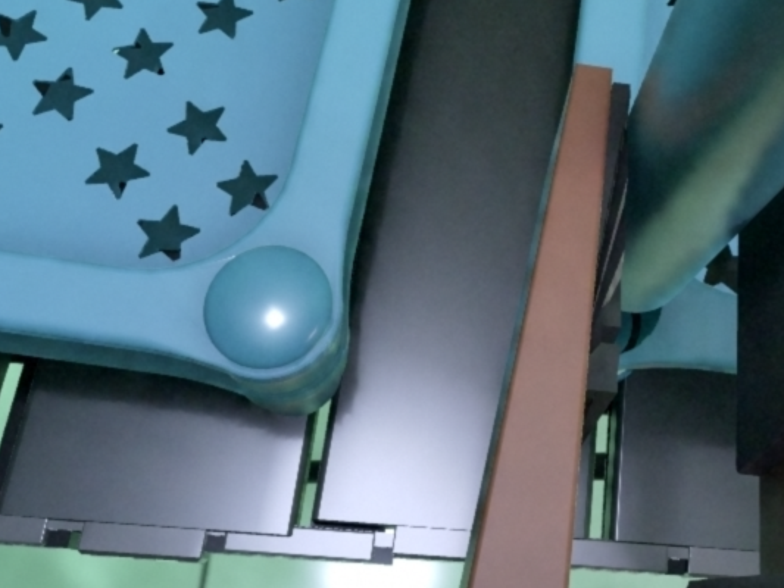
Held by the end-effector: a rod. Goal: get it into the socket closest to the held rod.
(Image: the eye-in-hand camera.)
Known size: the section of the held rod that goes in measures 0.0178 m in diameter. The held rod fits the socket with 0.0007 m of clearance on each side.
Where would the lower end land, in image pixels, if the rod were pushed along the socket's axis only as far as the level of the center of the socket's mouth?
[617, 280]
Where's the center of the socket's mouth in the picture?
[603, 294]
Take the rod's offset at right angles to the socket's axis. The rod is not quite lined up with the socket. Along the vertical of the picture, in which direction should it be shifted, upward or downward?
Downward
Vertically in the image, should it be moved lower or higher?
Lower
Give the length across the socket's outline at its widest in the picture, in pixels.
121
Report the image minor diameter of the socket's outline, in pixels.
115
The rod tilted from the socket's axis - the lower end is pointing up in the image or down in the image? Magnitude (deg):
1° up
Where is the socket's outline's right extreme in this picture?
[662, 297]
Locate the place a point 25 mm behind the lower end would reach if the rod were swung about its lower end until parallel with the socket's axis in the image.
[666, 203]
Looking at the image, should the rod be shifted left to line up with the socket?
Yes
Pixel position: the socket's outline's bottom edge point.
[603, 355]
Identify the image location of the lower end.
[631, 257]
